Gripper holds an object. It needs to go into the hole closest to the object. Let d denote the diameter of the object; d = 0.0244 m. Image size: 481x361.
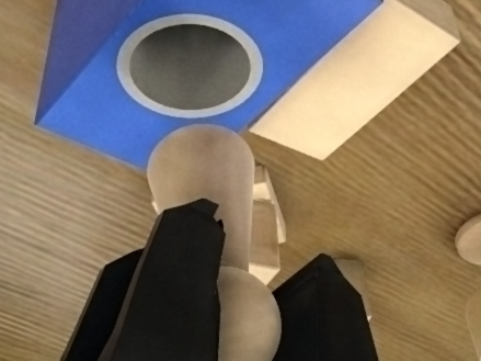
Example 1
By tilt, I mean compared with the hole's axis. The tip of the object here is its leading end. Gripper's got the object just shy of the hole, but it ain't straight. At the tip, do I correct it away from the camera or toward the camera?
Toward

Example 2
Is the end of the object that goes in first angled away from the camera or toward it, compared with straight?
away

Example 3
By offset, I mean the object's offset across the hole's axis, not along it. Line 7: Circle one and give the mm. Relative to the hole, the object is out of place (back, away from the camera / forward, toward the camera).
Back, away from the camera, 5.8 mm

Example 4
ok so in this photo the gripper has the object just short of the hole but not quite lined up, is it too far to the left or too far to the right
too far to the right

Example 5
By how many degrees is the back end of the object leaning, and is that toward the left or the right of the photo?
4°, toward the right.

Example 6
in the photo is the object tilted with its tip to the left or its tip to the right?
left

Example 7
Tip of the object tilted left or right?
Left
